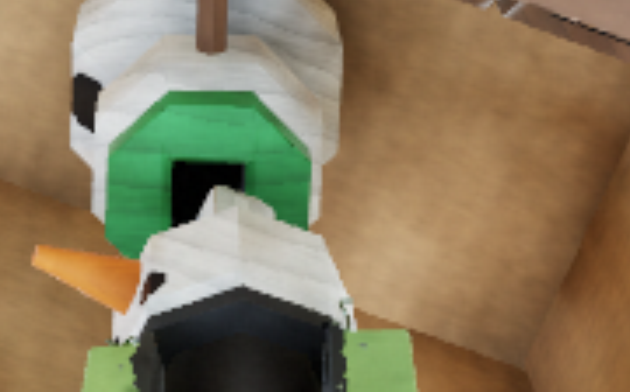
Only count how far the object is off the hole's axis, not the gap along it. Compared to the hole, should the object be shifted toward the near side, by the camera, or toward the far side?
Toward the far side, 0.8 mm.
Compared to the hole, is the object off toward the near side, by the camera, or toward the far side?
Toward the near side, 0.8 mm.
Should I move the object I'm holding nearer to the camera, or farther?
I should move it farther.
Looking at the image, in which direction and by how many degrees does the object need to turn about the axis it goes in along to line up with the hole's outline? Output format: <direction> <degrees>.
counterclockwise 22
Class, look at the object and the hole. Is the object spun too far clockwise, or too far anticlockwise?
clockwise
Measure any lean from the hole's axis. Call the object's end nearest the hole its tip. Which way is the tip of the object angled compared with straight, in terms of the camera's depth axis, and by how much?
Toward the camera, 9°
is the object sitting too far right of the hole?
yes
